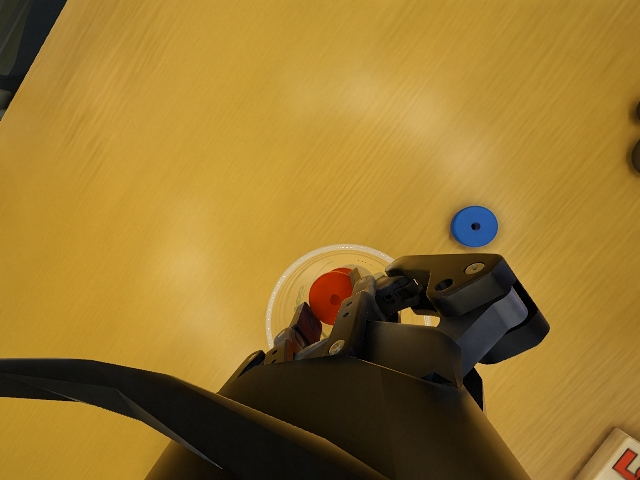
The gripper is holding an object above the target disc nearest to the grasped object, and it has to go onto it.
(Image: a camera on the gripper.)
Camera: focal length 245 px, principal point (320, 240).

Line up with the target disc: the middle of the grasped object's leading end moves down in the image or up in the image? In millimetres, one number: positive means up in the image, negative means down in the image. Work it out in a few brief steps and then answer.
Leading end at (335, 296), target disc at (342, 290)
Gap along the axis ≈ 28.4 mm
Pushed straight on, it lands at (338, 289)
Its miss has a component of 1.3 px up in the image
Scale that way ≈ 1.18 px/mm
Offset = 1.3 / 1.18 = 1.1 mm
Final answer: -1.1

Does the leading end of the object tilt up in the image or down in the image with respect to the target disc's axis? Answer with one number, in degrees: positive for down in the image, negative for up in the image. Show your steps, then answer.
Leading end at (335, 296)
10 mm back along its center line: (334, 299)
If it were straight, that would be at (334, 299)
The difference has a component of 0.2 px down in the image
At about 1.44 px/mm, that's 0.2 / 1.44 = 0.1 mm
Its back end leans asin(0.1 / 10) = 1° that way, so its leading end points up in the image
Final answer: -1

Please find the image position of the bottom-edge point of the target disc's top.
(342, 312)

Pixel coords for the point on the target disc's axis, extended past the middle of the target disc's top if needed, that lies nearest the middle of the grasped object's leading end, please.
(340, 298)
